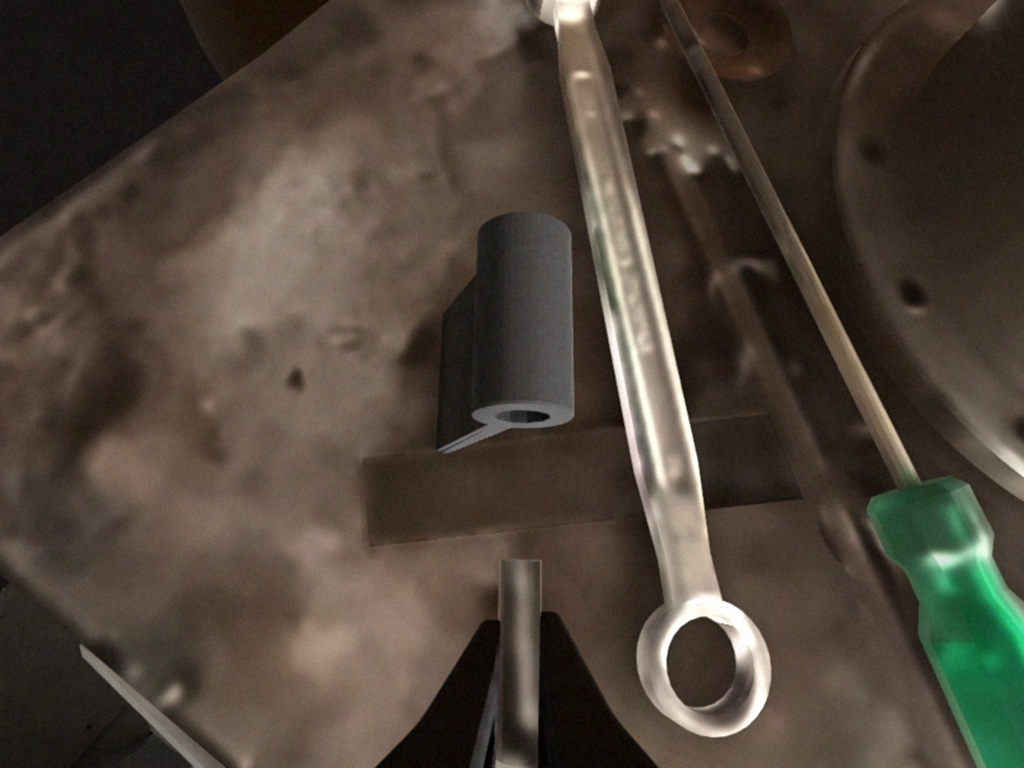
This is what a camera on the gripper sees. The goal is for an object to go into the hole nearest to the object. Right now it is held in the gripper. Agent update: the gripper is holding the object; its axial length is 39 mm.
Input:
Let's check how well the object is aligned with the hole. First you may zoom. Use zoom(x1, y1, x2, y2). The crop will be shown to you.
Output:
zoom(270, 258, 780, 768)
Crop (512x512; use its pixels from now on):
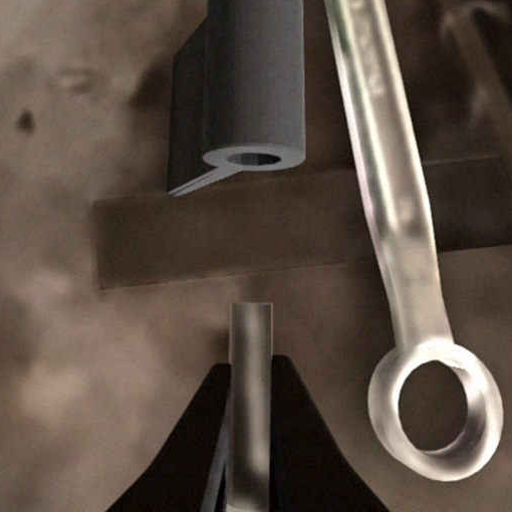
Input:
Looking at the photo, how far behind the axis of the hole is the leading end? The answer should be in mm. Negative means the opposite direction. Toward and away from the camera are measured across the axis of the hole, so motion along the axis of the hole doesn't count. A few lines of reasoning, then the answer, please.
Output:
Leading end at [251, 303], hole at [253, 159]
Gap along the axis ≈ 28.0 mm
Pushed straight in, it lands at [252, 157]
Its miss has a component of 2.0 px toward the viewer
Scale that way ≈ 1.19 px/mm
Offset = 2.0 / 1.19 = 1.7 mm
Final answer: -1.7
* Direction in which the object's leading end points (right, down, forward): [0.01, -0.96, 0.26]
